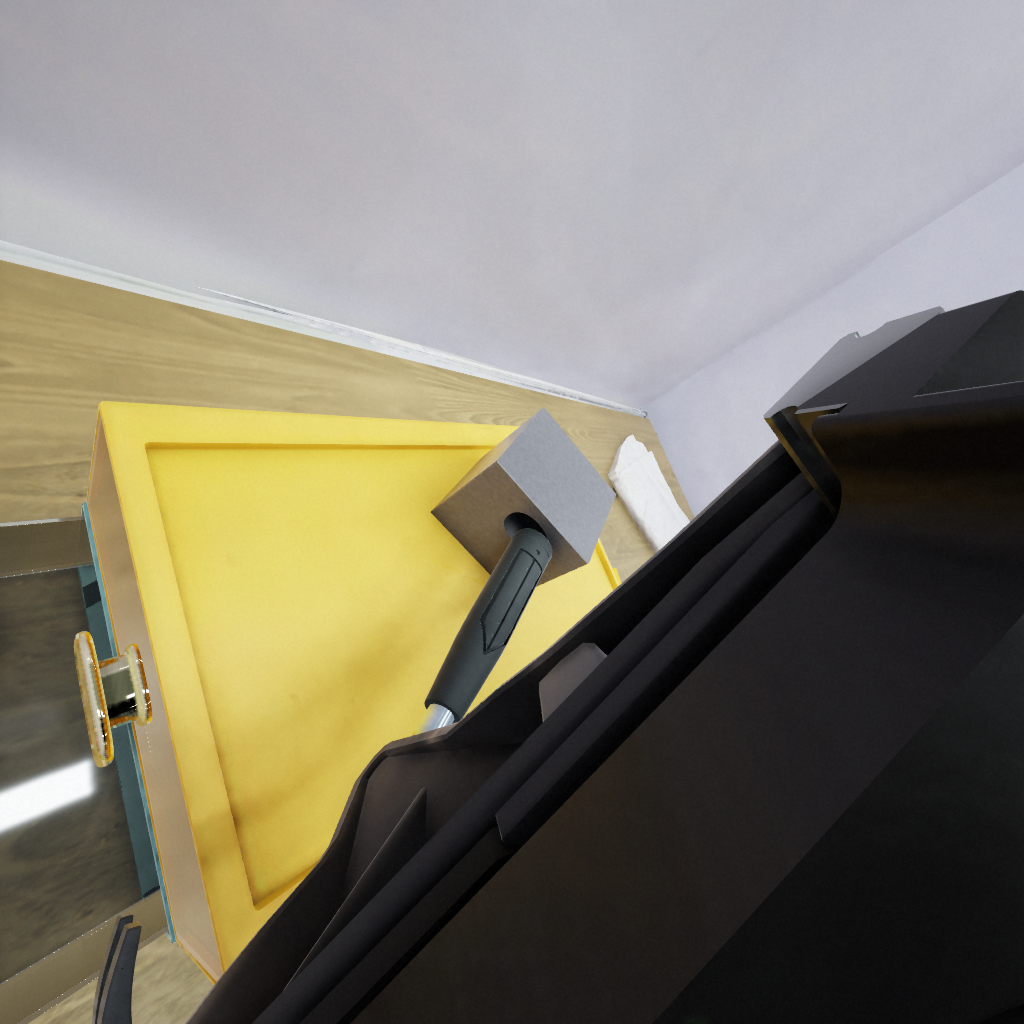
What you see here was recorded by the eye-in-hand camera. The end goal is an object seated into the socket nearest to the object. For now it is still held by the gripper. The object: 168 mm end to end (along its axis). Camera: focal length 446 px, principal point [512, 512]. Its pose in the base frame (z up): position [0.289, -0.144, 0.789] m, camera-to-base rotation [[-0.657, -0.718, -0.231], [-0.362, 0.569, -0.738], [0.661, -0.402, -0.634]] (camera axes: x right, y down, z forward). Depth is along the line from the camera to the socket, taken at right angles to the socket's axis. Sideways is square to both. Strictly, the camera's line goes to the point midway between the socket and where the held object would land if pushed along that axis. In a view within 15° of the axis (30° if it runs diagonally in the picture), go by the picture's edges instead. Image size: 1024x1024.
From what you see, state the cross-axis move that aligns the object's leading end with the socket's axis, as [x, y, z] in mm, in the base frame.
[5.8, -0.2, -0.9]

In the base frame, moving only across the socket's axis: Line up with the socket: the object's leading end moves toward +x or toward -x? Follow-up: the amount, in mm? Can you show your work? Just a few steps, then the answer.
Move to the right ≈ -5.6 mm, along [-0.91, 0.03, 0.40]
Move further from the camera ≈ -1.5 mm, along [-0.40, 0.01, -0.91]
x: -5.6 × -0.91 + -1.5 × -0.4 = 5.7 mm
So: 5.7 mm +x

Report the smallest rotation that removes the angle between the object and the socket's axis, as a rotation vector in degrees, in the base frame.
[0, 0, 0]

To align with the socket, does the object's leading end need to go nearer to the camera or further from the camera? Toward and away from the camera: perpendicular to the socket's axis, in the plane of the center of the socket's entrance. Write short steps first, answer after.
Leading end at [534, 542], socket at [525, 532]
Gap along the axis ≈ 0.8 mm
Pushed straight in, it lands at [535, 541]
Its miss has a component of 2.5 px further from the camera
Scale that way ≈ 1.68 px/mm
Offset = 2.5 / 1.68 = 1.5 mm
So: nearer
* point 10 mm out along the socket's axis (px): [516, 546]
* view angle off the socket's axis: 43 degrees
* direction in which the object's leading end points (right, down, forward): [0.37, -0.55, 0.75]
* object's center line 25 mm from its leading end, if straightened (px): [512, 580]
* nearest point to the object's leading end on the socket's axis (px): [524, 533]
